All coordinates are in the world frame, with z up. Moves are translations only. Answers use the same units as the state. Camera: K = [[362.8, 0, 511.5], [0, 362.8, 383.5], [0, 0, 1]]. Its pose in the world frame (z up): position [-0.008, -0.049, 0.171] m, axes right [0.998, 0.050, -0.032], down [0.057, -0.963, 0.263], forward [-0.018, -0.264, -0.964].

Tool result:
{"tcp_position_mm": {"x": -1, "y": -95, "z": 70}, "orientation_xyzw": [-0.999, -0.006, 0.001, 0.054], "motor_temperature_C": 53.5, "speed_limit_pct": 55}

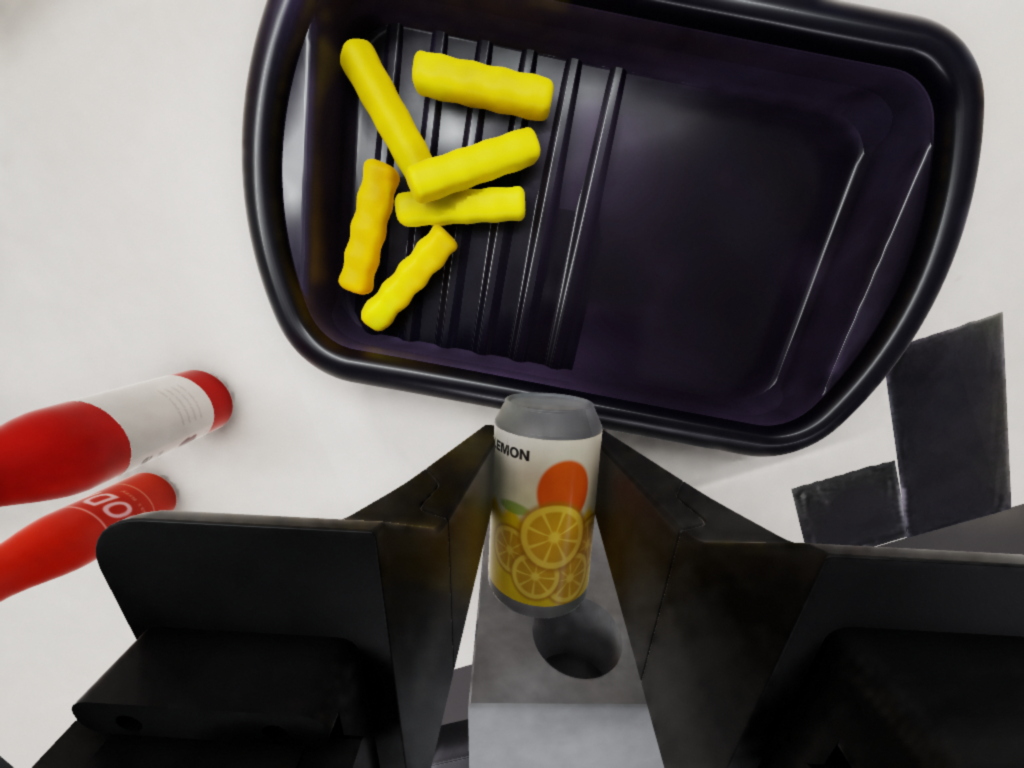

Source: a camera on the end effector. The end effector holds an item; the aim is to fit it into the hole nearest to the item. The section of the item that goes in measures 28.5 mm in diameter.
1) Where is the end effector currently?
{"x": -1, "y": -95, "z": 70}
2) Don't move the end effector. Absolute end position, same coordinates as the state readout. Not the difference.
{"x": -1, "y": -95, "z": 70}
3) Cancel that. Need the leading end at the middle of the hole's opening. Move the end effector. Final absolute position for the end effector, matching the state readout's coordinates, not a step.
{"x": 14, "y": -123, "z": 61}
